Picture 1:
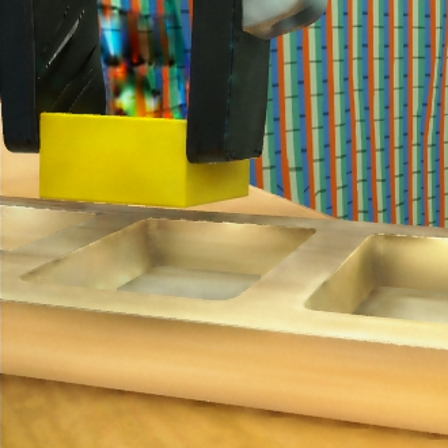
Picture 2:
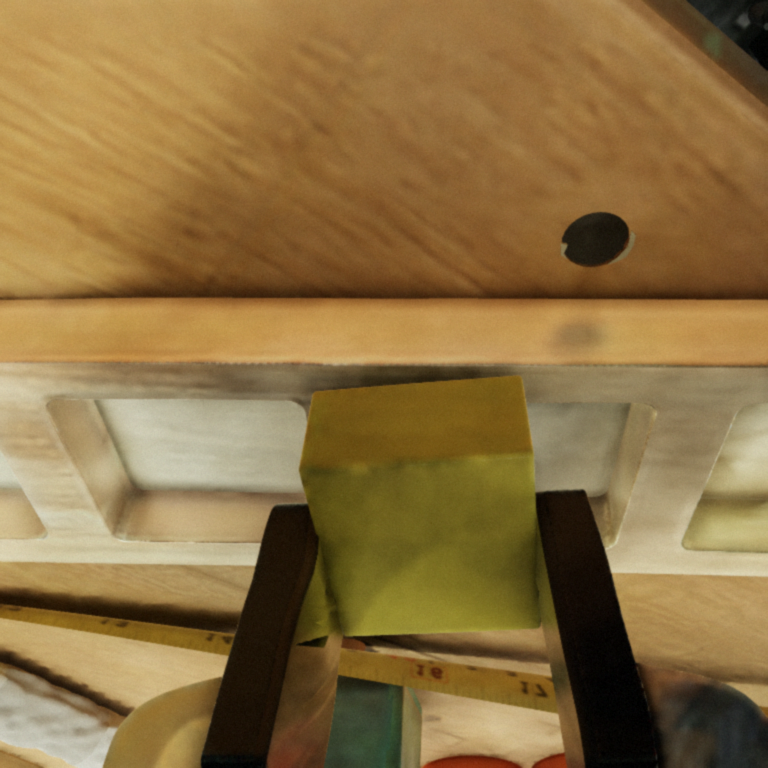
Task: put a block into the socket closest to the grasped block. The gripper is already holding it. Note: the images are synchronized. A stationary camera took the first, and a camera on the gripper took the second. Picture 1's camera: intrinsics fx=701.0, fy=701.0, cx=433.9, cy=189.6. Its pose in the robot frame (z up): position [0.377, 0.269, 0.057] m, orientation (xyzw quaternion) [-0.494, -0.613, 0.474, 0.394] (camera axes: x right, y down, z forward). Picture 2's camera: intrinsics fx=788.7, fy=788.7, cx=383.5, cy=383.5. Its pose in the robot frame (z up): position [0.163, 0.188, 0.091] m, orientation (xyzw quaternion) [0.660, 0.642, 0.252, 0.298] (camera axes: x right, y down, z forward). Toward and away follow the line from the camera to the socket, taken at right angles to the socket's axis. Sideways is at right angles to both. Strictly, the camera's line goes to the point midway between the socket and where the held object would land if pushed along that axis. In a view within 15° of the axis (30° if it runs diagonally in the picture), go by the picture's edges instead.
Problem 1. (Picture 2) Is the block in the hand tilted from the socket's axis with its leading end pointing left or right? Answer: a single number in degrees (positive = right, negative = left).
-0.9
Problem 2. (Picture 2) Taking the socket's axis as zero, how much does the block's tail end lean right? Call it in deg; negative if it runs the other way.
+0.9
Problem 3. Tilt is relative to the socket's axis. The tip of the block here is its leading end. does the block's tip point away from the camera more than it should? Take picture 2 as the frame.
yes
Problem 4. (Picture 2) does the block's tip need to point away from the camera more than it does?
no
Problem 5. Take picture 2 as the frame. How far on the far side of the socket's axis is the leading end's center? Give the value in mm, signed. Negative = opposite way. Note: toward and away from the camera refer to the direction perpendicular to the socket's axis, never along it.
-12.0
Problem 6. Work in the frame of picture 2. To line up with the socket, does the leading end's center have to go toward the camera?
No
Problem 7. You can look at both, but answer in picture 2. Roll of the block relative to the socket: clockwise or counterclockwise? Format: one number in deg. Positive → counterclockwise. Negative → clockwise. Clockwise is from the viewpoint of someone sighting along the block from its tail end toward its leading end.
+5.7
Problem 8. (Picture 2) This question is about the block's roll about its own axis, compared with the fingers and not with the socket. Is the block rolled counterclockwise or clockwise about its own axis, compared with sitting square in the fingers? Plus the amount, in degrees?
0.3 degrees counterclockwise
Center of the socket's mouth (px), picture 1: (182, 252)
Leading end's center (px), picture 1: (154, 197)
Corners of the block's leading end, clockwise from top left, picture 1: (36, 199), (130, 188), (249, 196), (185, 209)
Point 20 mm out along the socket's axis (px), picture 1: (174, 146)
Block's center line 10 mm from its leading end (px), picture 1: (155, 148)
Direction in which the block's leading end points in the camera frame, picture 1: [-0.06, 1.00, 0.07]
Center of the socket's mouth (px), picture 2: (508, 482)
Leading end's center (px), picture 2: (428, 471)
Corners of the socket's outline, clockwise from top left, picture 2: (379, 400), (657, 401), (614, 550), (390, 546)
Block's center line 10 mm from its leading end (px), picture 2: (428, 521)
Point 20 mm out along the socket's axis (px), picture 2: (516, 595)
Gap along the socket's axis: 6.8 mm
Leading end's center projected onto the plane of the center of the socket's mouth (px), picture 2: (428, 435)
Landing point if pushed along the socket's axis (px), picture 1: (157, 230)
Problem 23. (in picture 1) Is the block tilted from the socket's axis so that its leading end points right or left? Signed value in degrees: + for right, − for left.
-6.0
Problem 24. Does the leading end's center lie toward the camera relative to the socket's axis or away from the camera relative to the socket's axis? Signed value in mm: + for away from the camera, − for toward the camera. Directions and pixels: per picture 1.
+16.4
